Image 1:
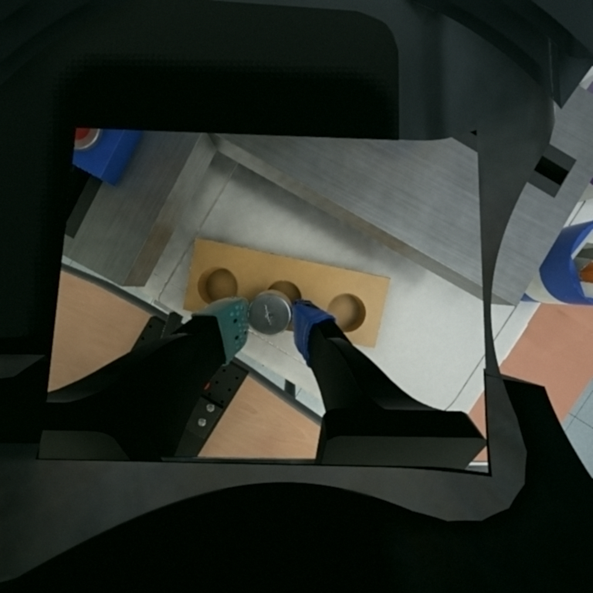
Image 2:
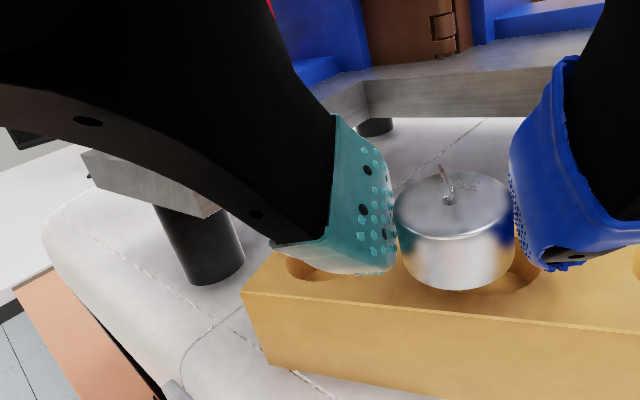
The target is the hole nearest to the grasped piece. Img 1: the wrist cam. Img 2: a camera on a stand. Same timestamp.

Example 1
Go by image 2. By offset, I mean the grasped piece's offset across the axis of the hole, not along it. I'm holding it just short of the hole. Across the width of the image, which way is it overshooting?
To the left.

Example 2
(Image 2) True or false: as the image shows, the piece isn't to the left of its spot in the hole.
False

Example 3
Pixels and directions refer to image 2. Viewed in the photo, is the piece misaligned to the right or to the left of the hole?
Left

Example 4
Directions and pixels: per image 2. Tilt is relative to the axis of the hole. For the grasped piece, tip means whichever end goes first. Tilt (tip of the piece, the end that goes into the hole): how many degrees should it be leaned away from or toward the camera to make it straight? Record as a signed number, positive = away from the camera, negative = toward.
-6°

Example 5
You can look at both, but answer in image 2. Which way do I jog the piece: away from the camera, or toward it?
away
